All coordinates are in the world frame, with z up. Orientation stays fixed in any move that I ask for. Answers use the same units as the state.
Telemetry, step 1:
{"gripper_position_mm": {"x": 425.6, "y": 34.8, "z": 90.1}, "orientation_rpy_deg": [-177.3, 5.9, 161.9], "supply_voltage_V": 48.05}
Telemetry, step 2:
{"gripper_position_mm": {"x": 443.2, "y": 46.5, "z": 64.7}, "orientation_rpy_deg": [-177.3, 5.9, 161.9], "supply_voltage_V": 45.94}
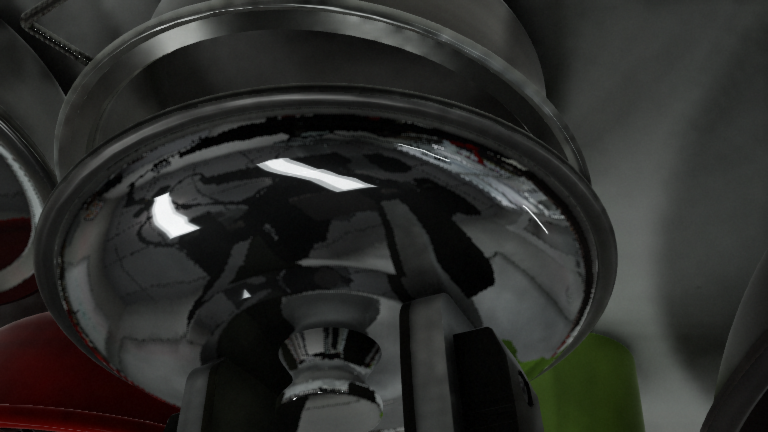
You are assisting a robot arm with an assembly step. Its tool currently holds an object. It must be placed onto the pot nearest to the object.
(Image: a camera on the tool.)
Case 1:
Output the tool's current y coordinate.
46.5 mm

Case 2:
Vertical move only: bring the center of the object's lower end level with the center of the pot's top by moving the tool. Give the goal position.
{"x": 443.2, "y": 46.5, "z": 44.2}
